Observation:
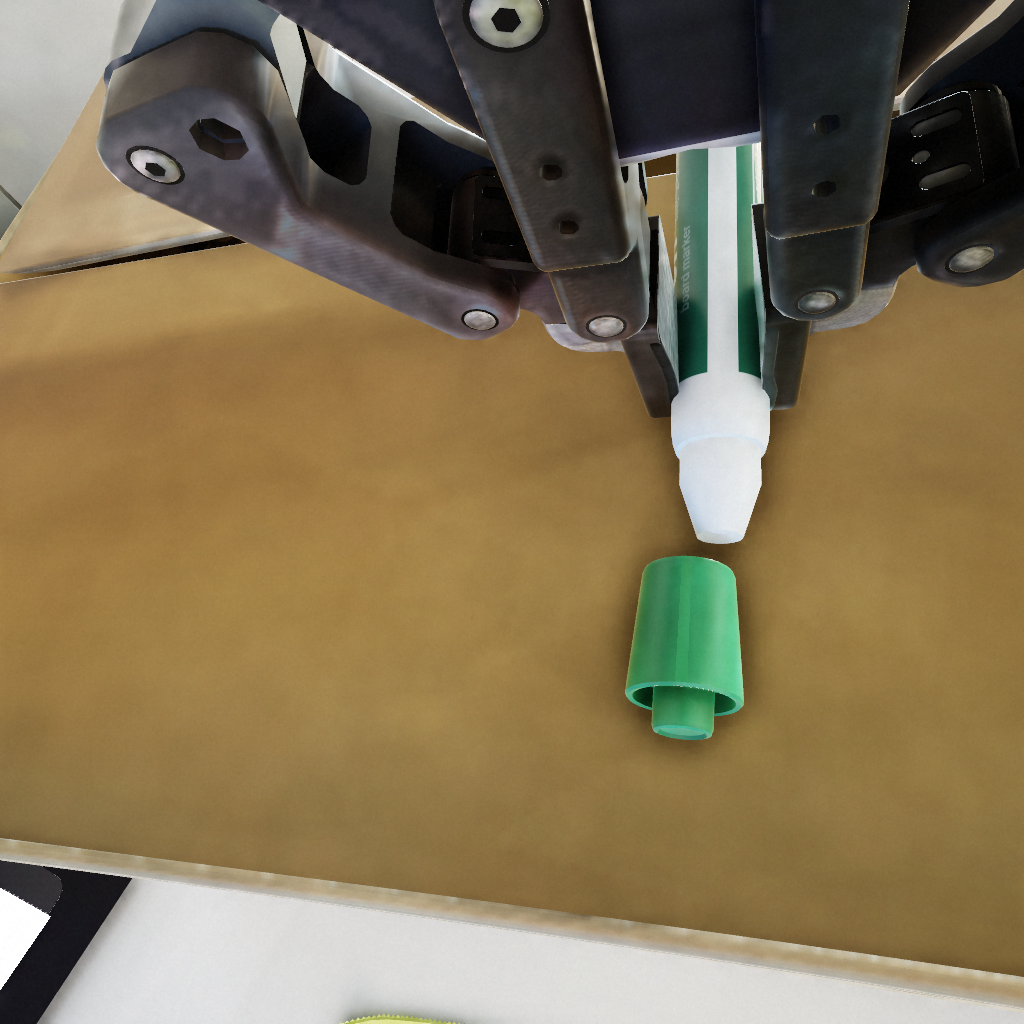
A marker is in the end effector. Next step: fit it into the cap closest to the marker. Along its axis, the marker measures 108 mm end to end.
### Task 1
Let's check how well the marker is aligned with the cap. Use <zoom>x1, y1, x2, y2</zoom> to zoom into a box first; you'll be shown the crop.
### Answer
<zoom>520, 360, 850, 690</zoom>
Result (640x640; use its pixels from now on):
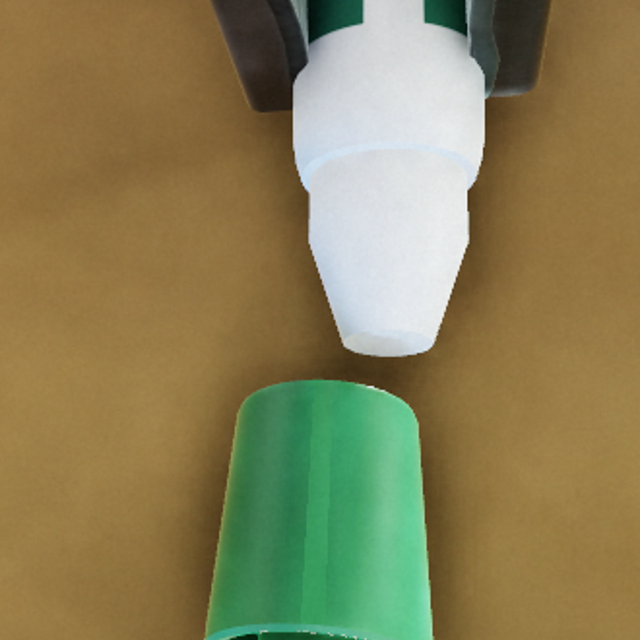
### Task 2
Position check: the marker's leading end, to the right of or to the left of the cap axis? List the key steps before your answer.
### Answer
Leading end at (387, 343), cap at (326, 416)
Gap along the axis ≈ 6.3 mm
Pushed straight in, it lands at (386, 405)
Its miss has a component of 59.4 px to the right
Scale that way ≈ 11.32 px/mm
Offset = 59.4 / 11.32 = 5.2 mm
Answer: right
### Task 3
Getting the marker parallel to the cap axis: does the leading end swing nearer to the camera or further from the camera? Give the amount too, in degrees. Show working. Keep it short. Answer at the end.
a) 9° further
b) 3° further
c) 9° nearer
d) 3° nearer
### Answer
Leading end at (387, 343)
30 mm back along its center line: (387, 52)
If it were straight, that would be at (393, 77)
The difference has a component of 28.8 px nearer to the camera
At about 6.12 px/mm, that's 28.8 / 6.12 = 4.7 mm
Its rear end leans asin(4.7 / 30) = 9° that way, so its leading end points further from the camera
Answer: c
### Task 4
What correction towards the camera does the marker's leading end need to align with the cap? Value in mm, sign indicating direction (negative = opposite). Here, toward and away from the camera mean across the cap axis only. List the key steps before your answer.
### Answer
Leading end at (387, 343), cap at (326, 416)
Gap along the axis ≈ 6.3 mm
Pushed straight in, it lands at (386, 405)
Its miss has a component of 13.5 px nearer to the camera
Scale that way ≈ 4.5 px/mm
Offset = 13.5 / 4.5 = 3.0 mm
Answer: -3.0
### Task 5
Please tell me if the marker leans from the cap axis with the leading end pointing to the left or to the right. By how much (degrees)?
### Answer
right, 1°
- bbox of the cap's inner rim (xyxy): [246, 382, 408, 447]
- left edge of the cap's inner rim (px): (246, 412)
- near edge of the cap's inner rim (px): (326, 382)
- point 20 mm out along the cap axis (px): (334, 230)
